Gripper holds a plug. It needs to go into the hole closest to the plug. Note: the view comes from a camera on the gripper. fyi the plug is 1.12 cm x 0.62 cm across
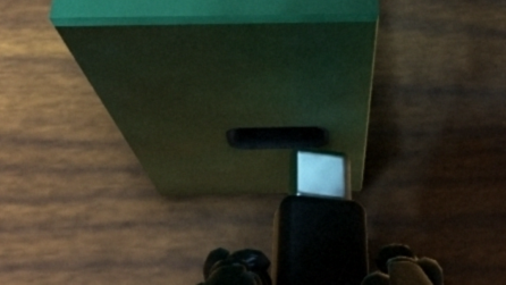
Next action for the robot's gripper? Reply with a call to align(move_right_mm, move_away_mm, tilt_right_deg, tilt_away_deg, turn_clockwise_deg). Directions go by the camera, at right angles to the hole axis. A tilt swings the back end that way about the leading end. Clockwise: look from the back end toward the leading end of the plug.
align(-5.7, 1.7, 0, 10, -15)
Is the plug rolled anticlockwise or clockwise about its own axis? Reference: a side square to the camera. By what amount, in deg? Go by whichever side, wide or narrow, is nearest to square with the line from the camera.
14 deg clockwise
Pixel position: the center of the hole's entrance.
(278, 138)
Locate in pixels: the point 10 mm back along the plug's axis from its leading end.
(320, 222)
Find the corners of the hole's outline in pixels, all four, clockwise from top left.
(228, 128), (324, 126), (324, 146), (234, 149)
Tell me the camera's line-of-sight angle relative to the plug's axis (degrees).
60
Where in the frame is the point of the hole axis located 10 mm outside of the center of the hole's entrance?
(276, 211)
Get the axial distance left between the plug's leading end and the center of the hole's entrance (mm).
3
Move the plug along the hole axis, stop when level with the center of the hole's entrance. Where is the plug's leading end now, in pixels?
(319, 133)
